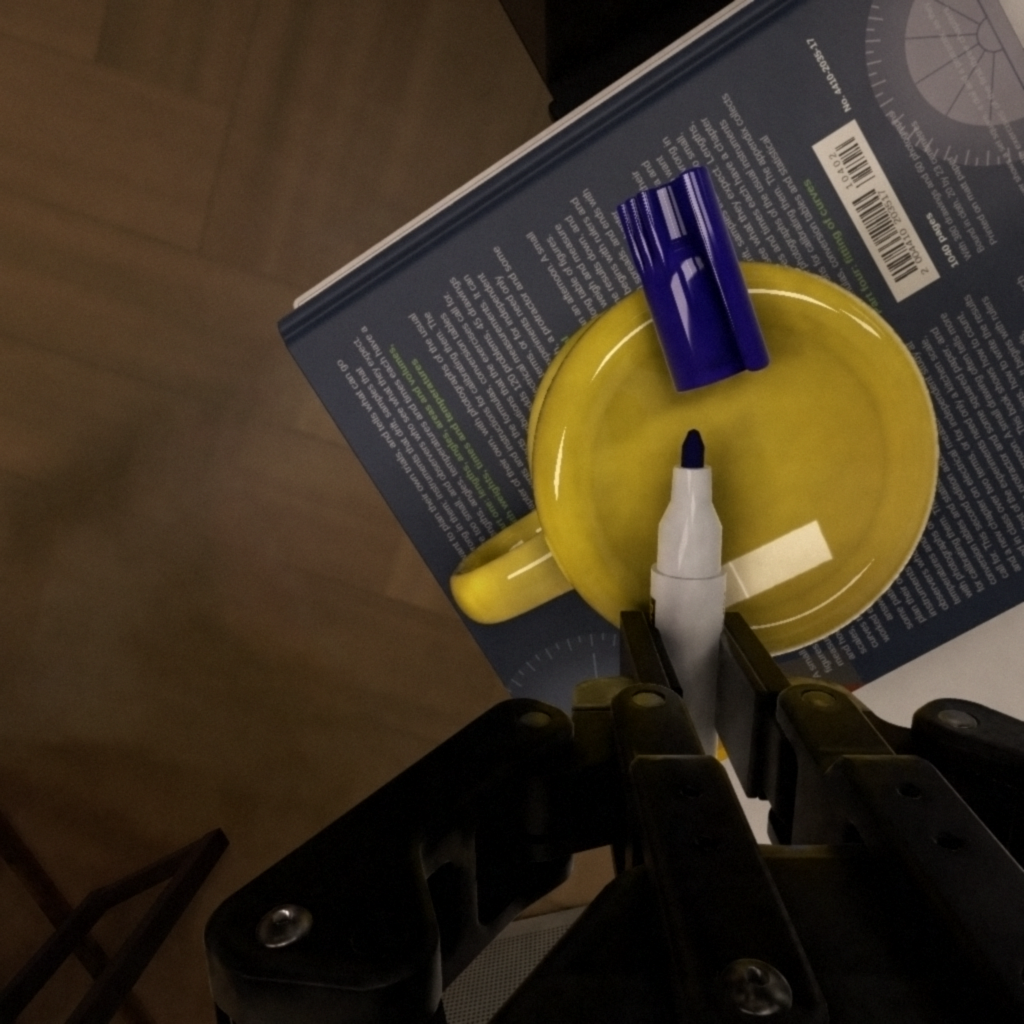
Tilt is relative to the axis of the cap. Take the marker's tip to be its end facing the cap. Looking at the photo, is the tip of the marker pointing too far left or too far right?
It's pointing too far right.
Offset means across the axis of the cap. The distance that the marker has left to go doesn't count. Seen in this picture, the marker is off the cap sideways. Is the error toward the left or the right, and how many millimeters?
Toward the left, 7 mm
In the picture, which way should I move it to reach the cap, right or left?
right
